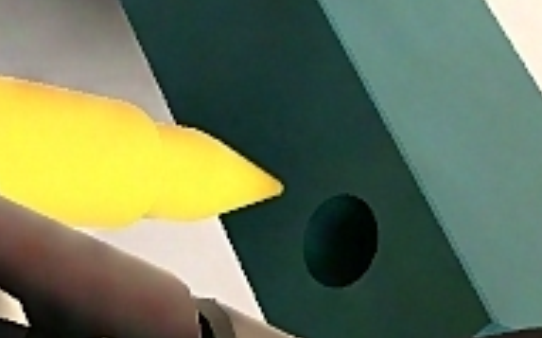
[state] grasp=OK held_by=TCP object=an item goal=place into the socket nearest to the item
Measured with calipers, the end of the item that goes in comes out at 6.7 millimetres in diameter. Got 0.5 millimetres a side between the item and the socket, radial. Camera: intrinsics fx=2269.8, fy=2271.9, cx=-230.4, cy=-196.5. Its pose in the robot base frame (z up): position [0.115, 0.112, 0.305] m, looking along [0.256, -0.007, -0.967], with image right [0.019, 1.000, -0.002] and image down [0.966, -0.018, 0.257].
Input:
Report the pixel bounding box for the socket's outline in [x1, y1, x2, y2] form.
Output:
[302, 194, 377, 288]
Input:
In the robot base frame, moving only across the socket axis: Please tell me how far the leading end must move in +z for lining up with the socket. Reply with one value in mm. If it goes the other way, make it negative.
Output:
5.6
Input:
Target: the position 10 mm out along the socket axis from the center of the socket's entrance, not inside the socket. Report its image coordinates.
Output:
(258, 213)
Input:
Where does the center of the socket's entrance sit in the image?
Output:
(339, 240)
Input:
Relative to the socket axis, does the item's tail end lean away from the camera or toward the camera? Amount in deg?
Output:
8 degrees toward
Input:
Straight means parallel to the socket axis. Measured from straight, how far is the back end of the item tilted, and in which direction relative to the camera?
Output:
8°, toward the camera
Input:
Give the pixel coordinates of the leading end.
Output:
(280, 188)
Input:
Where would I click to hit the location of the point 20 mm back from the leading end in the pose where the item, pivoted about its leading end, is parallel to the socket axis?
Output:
(112, 129)
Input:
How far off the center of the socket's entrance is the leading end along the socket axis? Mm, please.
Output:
2.4 mm
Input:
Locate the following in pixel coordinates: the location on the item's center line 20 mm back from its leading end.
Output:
(129, 167)
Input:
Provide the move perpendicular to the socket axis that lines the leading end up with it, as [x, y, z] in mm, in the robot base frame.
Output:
[1.6, 2.2, 5.6]
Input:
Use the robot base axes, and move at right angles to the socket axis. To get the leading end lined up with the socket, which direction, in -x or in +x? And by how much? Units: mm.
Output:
1.6 mm +x
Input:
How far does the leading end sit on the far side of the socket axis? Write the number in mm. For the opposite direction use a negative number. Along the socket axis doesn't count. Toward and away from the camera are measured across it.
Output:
5.7
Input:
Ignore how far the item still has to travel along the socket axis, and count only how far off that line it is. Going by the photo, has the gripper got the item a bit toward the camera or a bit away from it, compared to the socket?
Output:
A bit away from the camera, 5.7 mm.
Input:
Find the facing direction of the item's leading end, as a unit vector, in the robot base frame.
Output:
[0.37, 0.73, -0.58]
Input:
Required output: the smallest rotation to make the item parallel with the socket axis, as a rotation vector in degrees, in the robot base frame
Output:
[8, -6, -3]
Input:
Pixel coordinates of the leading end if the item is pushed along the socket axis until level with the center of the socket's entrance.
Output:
(299, 195)
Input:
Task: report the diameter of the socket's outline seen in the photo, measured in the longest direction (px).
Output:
95
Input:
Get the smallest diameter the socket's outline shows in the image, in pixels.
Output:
73
